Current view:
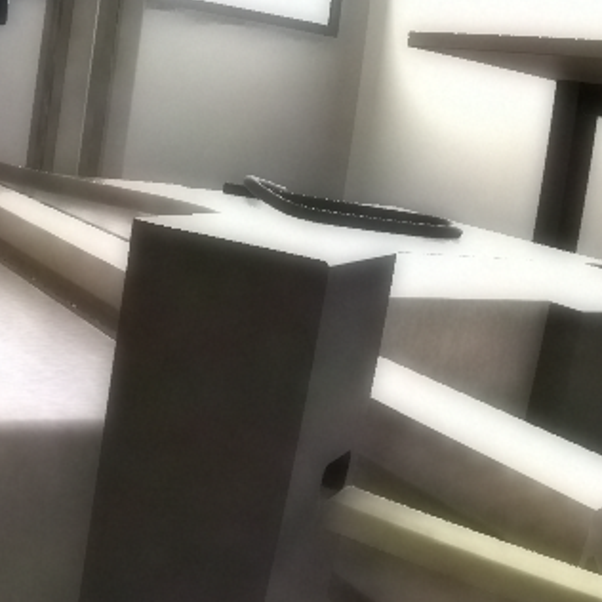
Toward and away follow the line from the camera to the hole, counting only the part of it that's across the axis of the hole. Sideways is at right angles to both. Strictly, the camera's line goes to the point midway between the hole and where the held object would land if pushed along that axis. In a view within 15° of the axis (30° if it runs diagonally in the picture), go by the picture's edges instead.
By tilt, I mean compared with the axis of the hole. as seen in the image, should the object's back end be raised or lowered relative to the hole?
it should be raised.
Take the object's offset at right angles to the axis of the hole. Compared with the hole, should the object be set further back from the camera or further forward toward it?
Further back
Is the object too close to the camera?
Yes.
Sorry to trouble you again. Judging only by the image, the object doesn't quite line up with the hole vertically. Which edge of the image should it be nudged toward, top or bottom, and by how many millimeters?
Top, 3.4 mm
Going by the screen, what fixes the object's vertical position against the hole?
Bring it higher
